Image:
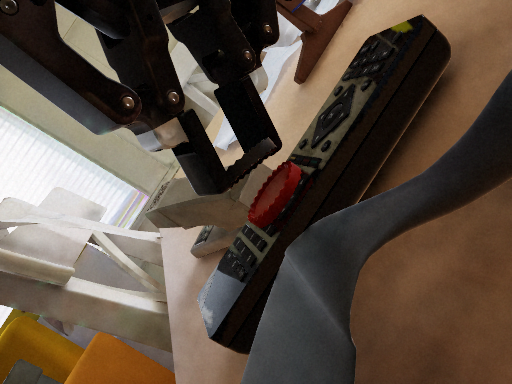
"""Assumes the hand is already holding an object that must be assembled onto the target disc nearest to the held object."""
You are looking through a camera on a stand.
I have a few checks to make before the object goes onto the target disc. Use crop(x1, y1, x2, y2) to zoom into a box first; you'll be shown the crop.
crop(180, 150, 310, 280)
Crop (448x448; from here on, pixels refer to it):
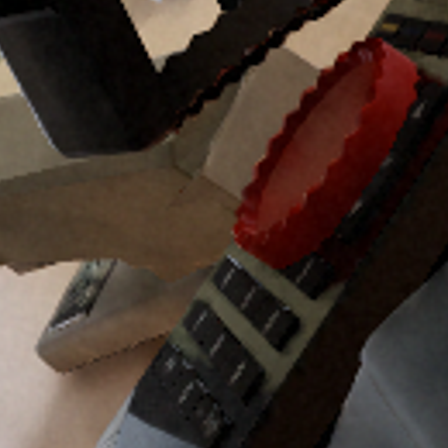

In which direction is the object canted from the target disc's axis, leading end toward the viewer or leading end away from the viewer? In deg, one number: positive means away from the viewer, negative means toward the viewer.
-16

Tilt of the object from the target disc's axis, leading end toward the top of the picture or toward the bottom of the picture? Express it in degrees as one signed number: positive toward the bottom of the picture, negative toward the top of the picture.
17

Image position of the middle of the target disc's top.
(304, 139)

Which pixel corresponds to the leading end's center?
(240, 74)

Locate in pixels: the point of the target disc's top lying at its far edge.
(278, 121)

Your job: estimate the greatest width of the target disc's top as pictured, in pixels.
250 px

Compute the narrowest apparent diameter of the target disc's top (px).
66 px

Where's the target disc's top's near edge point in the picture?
(334, 160)

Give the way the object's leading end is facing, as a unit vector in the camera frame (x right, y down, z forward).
[0.63, 0.77, -0.02]

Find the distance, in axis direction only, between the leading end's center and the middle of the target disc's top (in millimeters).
11.5 mm

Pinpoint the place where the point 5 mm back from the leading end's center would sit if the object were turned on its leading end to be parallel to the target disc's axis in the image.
(209, 53)

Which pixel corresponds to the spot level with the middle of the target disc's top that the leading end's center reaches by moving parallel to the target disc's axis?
(309, 121)

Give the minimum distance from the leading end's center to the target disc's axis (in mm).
3.6 mm
